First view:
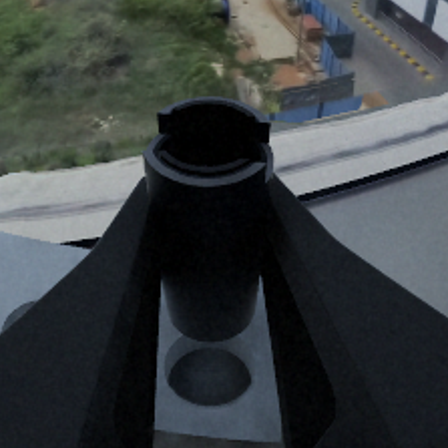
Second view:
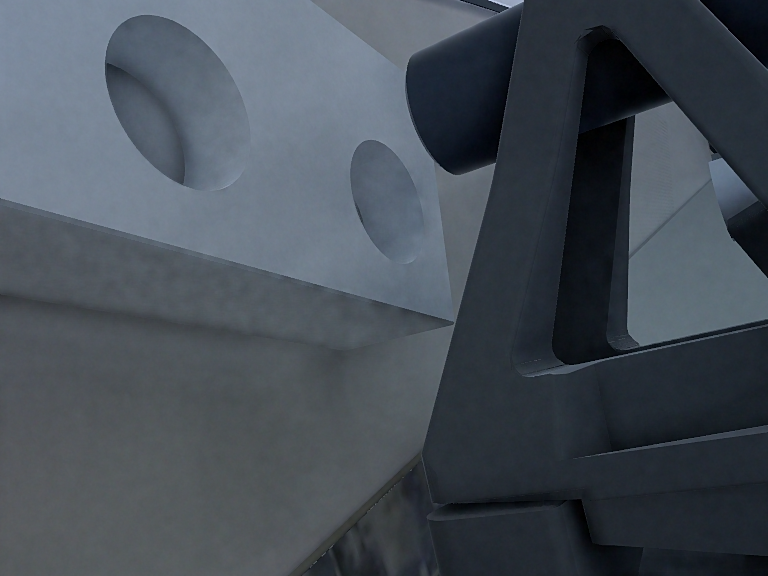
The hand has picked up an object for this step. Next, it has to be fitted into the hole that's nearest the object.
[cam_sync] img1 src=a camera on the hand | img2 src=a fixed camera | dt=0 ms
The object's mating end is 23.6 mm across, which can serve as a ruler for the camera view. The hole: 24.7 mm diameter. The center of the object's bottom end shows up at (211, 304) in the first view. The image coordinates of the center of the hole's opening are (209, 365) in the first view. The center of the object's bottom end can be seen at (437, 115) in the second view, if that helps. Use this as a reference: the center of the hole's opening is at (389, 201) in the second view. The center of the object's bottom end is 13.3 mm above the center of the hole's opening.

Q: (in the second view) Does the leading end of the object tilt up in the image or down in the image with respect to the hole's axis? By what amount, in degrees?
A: 1 deg up
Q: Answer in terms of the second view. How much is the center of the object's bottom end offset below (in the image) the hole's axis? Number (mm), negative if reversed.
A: -11.7
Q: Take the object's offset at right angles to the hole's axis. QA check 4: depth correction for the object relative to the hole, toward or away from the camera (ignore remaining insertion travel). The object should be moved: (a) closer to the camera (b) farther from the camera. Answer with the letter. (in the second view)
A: a
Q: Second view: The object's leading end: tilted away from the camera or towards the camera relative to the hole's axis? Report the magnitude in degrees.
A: 1 deg away
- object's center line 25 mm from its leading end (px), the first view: (210, 252)
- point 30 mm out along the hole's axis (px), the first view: (209, 316)
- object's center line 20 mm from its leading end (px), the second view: (538, 74)
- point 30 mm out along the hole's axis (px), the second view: (535, 148)
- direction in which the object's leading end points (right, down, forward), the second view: [-0.82, 0.22, 0.54]
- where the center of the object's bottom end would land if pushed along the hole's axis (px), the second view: (379, 139)
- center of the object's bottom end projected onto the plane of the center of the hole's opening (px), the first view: (210, 326)
